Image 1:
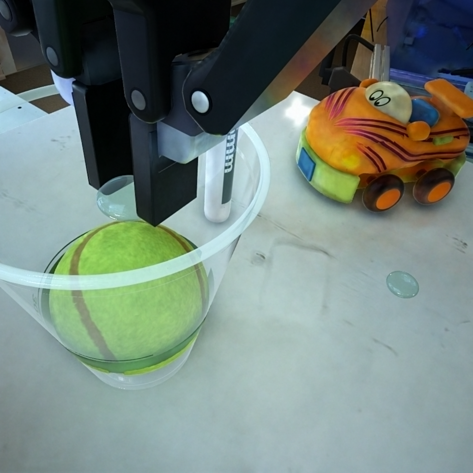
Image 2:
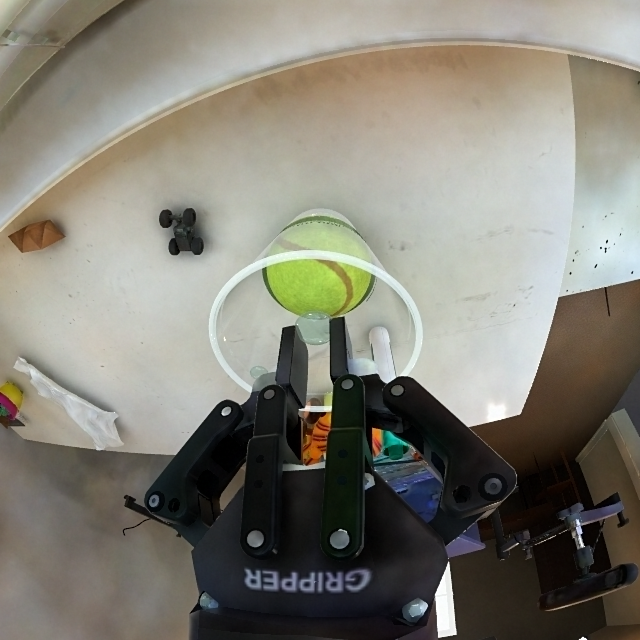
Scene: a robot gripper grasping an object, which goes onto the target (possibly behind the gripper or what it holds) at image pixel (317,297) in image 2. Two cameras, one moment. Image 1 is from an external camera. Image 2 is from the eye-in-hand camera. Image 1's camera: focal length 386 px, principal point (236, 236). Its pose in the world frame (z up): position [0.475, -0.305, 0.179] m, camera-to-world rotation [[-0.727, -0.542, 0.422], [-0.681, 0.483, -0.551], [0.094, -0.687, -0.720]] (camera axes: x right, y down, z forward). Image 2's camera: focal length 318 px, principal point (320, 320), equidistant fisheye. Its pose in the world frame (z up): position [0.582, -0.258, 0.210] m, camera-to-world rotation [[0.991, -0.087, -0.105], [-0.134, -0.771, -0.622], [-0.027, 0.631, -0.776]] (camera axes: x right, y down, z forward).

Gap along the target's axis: 17.8 mm
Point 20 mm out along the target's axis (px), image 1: (117, 203)

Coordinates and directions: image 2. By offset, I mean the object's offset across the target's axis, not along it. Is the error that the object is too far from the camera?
Yes

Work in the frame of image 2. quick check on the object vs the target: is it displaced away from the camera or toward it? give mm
away from the camera, 3.9 mm
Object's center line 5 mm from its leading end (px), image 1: (128, 192)
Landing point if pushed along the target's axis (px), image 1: (134, 240)
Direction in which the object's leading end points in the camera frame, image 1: [-0.11, 0.70, 0.70]
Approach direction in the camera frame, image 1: [-0.09, 0.69, 0.72]
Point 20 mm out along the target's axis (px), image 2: (316, 321)
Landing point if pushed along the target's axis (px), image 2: (316, 303)
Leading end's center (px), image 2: (315, 324)
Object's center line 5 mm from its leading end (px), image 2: (315, 331)
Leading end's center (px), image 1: (129, 204)
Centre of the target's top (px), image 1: (124, 244)
